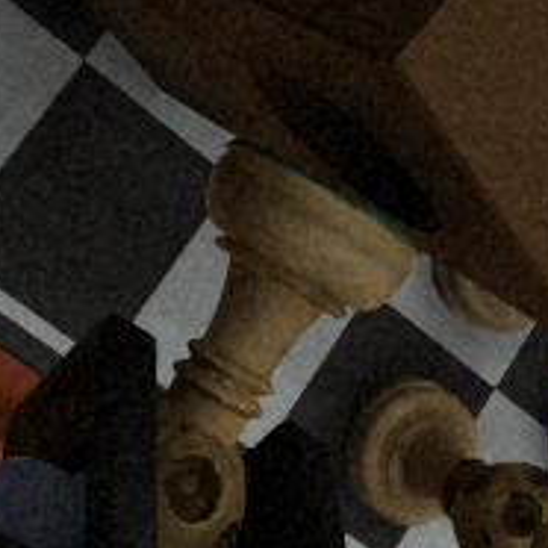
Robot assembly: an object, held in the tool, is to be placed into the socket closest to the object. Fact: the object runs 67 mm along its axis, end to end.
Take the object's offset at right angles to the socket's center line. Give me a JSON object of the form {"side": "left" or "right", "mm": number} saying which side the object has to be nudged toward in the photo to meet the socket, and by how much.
{"side": "left", "mm": 2.1}
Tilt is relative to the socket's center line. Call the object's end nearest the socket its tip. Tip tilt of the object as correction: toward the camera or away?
As correction, the tip should be tilted 4° away from the camera.
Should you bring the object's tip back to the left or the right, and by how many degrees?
The right, 12°
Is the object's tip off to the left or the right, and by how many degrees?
The left, 12°
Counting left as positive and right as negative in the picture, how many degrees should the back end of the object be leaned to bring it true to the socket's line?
12°
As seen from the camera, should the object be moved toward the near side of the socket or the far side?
far
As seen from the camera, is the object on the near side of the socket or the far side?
near
